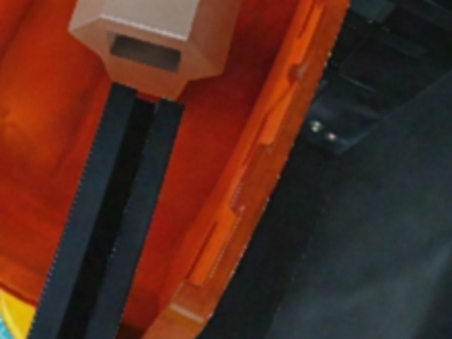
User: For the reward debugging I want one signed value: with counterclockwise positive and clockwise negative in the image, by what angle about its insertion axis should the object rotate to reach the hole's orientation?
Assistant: 7°
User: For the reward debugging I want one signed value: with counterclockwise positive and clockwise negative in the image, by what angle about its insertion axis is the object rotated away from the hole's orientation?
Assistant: -7°
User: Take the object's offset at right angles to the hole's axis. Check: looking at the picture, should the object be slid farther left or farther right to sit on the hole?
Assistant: Farther left
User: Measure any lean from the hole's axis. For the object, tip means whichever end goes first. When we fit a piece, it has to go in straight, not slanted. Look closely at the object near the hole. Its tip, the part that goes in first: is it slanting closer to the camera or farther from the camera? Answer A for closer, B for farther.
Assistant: B
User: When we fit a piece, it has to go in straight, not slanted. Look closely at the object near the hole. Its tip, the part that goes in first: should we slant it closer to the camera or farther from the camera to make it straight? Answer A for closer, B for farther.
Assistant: A
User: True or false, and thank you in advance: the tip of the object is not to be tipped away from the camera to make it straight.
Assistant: True
